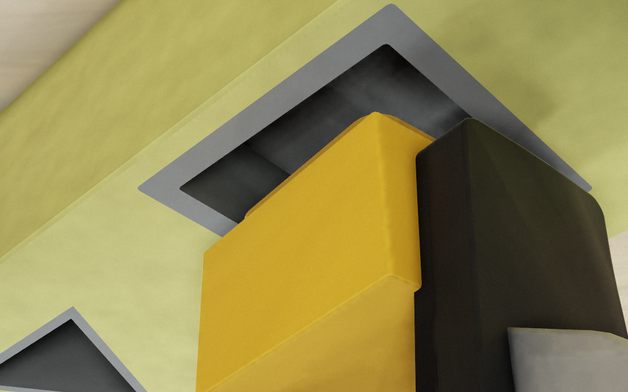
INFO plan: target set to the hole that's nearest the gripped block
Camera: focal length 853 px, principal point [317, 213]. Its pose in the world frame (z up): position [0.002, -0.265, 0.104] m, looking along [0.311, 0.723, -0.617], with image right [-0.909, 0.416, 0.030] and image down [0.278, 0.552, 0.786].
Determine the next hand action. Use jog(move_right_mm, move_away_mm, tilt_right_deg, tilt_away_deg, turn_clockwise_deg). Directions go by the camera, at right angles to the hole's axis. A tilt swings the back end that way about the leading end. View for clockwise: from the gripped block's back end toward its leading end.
jog(-1.8, -2.2, 0, -2, 9)
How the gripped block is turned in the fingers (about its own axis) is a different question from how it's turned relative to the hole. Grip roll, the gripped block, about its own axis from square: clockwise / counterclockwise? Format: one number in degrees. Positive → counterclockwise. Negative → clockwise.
-0.3
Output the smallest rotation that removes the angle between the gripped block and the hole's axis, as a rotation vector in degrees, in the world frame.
[2, -1, 0]
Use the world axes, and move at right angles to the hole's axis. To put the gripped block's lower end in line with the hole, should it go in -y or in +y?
-y
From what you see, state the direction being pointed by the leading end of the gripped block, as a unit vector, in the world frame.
[-0.02, -0.03, -1.00]
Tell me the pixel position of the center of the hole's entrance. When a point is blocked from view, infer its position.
[367, 188]
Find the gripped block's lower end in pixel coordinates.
[383, 206]
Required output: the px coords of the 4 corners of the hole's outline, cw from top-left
[177, 188], [386, 42], [553, 188], [354, 291]
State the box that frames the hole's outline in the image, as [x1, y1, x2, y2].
[177, 42, 553, 291]
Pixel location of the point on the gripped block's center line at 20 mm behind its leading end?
[397, 352]
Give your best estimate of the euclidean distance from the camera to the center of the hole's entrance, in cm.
10.5 cm
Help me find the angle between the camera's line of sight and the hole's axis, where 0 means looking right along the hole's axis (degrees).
50.4°
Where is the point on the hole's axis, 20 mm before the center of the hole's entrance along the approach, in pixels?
[379, 330]
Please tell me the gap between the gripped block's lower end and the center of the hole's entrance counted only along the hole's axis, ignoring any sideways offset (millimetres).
1.2 mm
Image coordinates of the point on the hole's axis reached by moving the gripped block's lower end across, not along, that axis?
[368, 196]
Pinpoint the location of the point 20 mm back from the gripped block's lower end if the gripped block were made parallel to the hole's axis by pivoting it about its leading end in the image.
[397, 349]
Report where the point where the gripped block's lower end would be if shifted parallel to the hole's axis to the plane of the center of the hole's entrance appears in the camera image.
[382, 198]
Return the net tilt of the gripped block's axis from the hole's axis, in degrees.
2.2°
